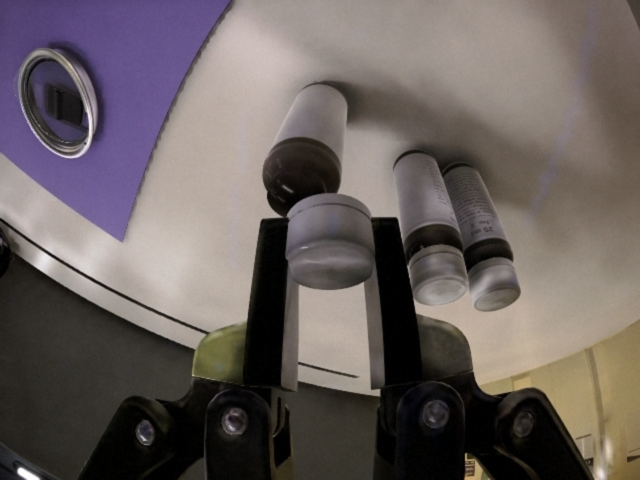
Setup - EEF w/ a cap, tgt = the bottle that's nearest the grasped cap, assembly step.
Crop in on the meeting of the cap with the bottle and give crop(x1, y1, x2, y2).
crop(220, 130, 430, 340)
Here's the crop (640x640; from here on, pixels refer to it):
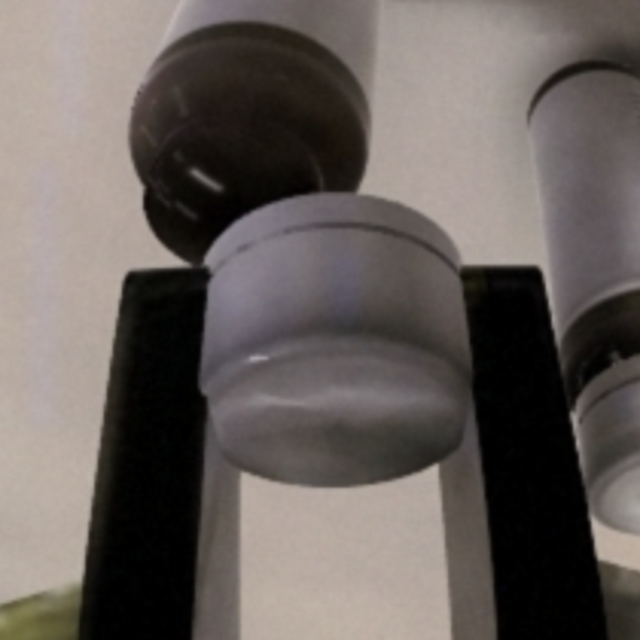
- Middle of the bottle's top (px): (229, 215)
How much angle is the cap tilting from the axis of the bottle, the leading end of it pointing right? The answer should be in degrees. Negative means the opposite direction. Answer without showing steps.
-7
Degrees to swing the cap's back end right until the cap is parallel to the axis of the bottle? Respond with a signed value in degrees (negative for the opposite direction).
-7
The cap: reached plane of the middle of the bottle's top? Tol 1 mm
No
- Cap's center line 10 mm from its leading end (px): (336, 387)
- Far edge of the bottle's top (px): (221, 275)
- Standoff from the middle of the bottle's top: 8.6 mm
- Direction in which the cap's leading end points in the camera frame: [-0.01, -0.80, 0.60]
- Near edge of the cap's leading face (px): (359, 189)
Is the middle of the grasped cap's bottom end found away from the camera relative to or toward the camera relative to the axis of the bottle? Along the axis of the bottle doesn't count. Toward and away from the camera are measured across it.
Toward
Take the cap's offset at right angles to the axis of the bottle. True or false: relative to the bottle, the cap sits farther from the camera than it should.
False
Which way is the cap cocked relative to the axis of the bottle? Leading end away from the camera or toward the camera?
Toward
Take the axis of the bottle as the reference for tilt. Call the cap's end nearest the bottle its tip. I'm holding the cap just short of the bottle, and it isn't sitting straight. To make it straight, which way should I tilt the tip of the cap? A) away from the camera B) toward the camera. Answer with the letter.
A
